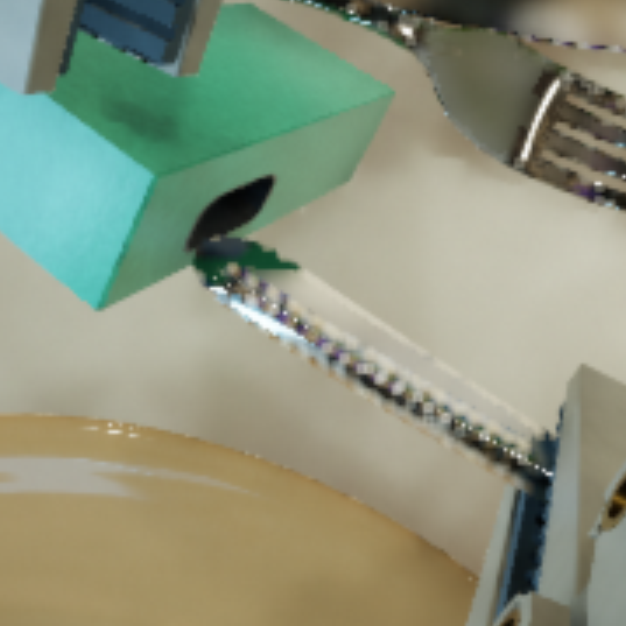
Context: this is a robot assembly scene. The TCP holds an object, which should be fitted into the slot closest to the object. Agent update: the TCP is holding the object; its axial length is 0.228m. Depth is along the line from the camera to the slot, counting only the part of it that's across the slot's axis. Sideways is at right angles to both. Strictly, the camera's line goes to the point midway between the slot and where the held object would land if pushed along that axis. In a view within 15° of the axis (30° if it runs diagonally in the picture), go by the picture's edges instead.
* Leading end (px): (208, 245)
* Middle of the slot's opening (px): (234, 210)
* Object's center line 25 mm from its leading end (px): (352, 344)
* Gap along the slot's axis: 0.9 mm
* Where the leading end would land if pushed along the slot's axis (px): (203, 241)
